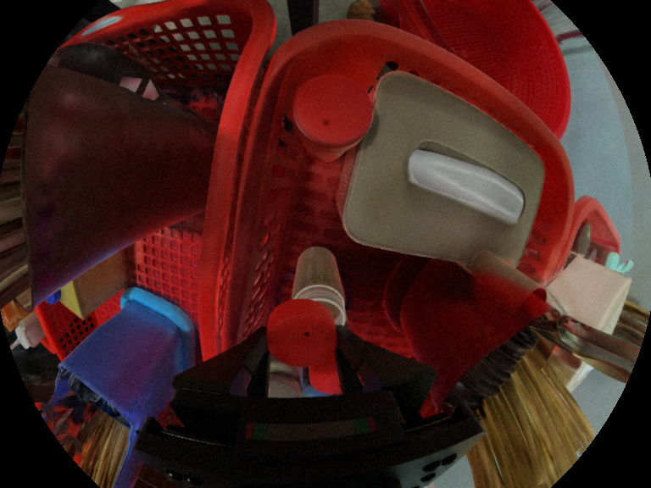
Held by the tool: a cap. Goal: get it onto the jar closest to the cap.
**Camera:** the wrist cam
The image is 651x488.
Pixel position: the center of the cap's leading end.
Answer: (301, 327)
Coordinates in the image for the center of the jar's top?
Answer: (319, 321)
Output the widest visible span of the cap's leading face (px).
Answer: 67 px
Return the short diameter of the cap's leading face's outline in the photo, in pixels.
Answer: 53 px
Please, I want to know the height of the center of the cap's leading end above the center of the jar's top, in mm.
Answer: 4.0 mm
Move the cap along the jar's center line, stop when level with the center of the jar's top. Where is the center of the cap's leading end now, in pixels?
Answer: (301, 323)
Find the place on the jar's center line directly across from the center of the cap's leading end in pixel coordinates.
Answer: (319, 325)
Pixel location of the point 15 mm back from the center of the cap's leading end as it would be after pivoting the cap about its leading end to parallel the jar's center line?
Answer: (300, 342)
